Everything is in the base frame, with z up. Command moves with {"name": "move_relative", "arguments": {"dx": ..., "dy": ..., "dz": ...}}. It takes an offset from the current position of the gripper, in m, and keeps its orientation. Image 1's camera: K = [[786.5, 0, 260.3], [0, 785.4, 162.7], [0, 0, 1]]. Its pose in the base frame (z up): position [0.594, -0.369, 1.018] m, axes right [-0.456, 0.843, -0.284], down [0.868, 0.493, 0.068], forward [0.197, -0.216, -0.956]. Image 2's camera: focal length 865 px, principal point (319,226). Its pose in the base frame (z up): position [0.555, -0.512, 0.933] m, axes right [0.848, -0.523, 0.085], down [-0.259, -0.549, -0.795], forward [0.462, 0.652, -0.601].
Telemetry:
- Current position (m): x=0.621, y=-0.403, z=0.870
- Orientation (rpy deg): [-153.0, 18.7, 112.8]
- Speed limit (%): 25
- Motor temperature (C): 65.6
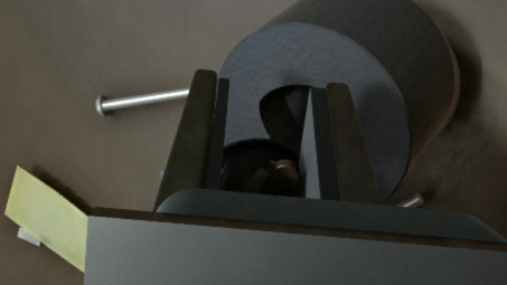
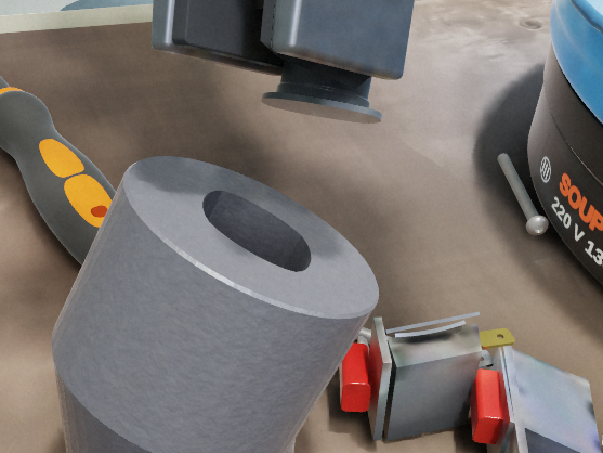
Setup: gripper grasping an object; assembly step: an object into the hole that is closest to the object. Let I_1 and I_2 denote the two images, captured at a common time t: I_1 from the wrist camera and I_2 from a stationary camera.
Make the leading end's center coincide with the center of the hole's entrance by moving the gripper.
{"name": "move_relative", "arguments": {"dx": -0.011, "dy": 0.000, "dz": -0.022}}
